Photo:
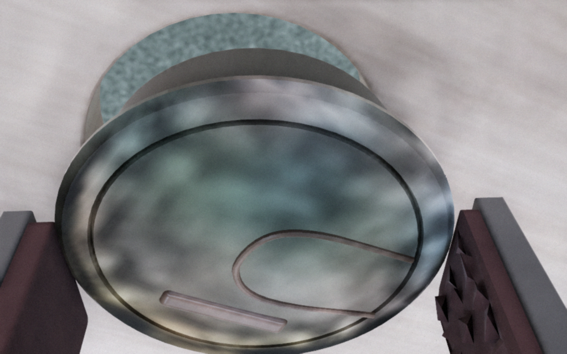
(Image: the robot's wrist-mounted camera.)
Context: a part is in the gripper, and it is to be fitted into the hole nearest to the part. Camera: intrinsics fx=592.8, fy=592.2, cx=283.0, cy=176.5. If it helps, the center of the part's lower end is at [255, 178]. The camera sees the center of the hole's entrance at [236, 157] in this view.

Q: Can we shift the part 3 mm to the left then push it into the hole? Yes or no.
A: No. Tilt the part's rear end 3.7° to the right and 5.7° nearer to the camera, pivoting on its leading end. Then make that move, and slide it straight in.
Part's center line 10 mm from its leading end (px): [255, 228]
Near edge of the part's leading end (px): [246, 46]
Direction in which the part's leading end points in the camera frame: [-0.03, -0.66, 0.75]
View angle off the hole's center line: 33.2°
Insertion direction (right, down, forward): [-0.10, -0.57, 0.81]
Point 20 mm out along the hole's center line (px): [240, 246]
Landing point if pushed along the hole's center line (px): [253, 156]
